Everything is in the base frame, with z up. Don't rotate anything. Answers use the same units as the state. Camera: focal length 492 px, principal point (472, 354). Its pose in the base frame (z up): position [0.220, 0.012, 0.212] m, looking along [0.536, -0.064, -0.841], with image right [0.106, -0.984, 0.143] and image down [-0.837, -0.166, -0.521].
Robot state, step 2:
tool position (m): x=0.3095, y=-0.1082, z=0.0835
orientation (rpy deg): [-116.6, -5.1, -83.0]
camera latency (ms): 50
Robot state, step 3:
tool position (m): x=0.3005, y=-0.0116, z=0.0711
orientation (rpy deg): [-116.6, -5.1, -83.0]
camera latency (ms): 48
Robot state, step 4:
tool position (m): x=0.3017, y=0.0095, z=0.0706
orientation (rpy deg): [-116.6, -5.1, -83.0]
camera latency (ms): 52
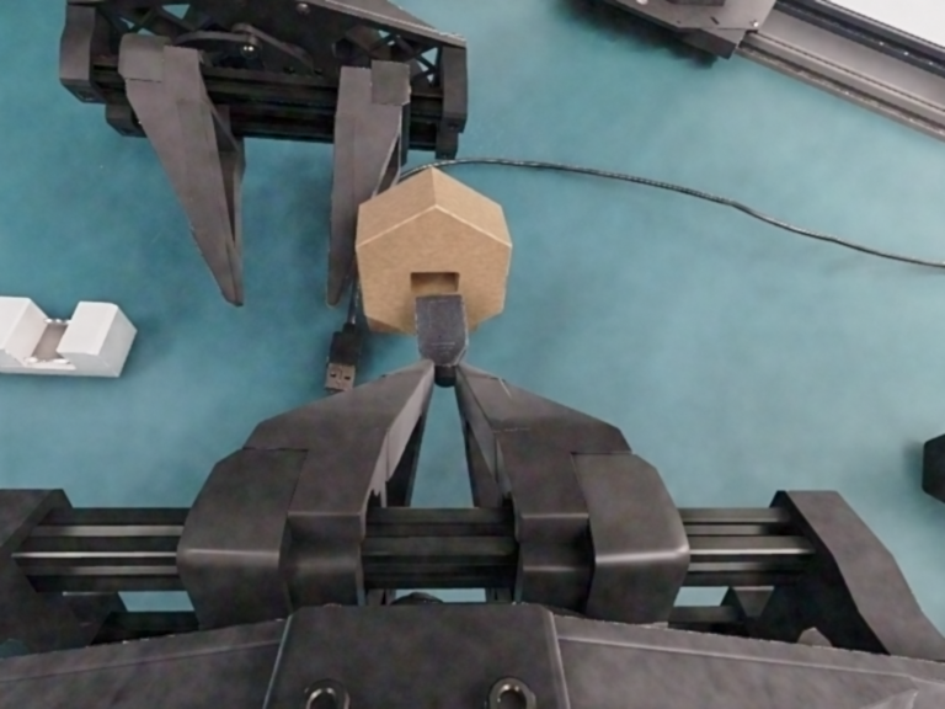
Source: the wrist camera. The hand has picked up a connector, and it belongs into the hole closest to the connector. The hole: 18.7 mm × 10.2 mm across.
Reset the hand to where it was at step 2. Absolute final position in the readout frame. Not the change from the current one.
x=0.3095, y=-0.1082, z=0.0835
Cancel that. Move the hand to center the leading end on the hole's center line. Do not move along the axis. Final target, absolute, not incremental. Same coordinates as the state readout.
x=0.3020, y=0.0108, z=0.0731
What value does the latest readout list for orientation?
[-116.6, -5.1, -83.0]
